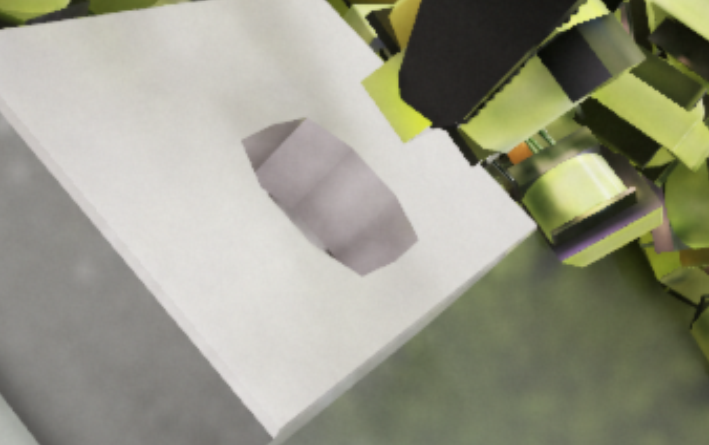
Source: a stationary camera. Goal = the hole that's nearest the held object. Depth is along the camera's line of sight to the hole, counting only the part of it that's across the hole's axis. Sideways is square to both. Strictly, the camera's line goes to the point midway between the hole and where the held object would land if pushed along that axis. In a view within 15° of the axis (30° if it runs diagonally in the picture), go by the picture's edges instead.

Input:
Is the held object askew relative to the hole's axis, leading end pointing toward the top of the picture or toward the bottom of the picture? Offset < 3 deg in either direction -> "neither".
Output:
up
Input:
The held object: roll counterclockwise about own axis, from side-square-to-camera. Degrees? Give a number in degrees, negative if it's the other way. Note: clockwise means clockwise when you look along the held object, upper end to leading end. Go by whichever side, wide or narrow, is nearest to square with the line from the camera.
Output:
-5
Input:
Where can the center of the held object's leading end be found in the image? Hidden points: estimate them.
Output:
(422, 97)
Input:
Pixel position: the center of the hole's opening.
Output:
(333, 191)
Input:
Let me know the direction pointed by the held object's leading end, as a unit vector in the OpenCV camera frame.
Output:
[-0.67, 0.55, 0.50]
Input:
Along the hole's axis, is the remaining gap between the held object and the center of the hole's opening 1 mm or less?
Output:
no
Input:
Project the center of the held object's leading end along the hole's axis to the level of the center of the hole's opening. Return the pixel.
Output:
(328, 190)
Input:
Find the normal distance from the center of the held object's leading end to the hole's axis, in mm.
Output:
0.7 mm
